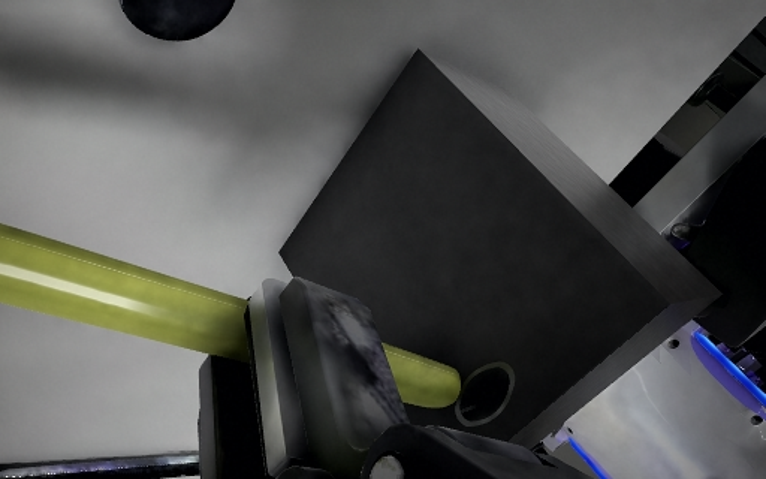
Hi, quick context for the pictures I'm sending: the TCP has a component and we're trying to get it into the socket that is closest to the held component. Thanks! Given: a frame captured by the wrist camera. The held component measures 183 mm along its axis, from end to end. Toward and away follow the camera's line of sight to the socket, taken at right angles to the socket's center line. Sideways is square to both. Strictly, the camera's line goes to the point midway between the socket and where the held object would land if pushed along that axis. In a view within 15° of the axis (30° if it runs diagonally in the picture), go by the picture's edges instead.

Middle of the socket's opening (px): (483, 394)
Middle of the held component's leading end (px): (449, 390)
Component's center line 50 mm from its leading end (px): (266, 338)
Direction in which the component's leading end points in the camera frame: [0.76, 0.34, 0.55]
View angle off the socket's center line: 33°
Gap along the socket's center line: 2 mm
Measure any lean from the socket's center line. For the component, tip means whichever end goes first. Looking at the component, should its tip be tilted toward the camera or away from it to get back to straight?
away
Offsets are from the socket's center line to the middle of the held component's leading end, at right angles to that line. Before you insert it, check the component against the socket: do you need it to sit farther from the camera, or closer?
Closer
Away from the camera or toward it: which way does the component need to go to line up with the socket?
toward
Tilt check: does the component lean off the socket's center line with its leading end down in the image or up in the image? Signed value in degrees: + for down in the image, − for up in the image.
22
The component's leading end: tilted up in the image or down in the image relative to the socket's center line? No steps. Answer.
Down
